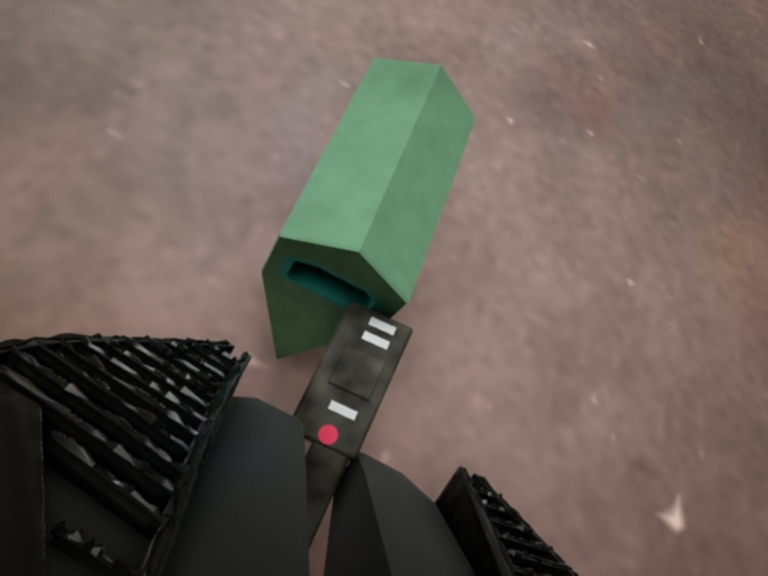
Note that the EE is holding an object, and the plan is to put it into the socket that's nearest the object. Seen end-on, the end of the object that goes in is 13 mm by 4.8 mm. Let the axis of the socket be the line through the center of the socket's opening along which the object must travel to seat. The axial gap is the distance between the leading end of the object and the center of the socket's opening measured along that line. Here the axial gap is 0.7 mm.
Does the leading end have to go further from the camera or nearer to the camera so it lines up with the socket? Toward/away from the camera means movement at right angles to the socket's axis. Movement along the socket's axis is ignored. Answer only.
nearer

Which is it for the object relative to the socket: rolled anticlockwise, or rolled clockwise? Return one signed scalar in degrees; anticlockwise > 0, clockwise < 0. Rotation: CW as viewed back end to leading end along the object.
14

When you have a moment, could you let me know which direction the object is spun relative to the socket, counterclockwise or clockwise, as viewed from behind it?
Counterclockwise

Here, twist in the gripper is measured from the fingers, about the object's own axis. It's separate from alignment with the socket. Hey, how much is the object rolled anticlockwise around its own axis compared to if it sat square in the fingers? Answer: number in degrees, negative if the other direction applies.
15

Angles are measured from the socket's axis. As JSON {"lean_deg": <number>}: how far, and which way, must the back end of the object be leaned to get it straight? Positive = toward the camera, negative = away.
{"lean_deg": 9}

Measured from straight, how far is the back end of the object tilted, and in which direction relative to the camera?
9°, away from the camera

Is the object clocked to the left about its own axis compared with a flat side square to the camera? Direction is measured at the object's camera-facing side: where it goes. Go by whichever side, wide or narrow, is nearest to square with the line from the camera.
yes
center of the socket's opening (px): (331, 287)
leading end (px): (381, 317)
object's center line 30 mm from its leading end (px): (309, 467)
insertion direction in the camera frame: [0.31, -0.79, 0.52]
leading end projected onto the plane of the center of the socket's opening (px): (382, 314)
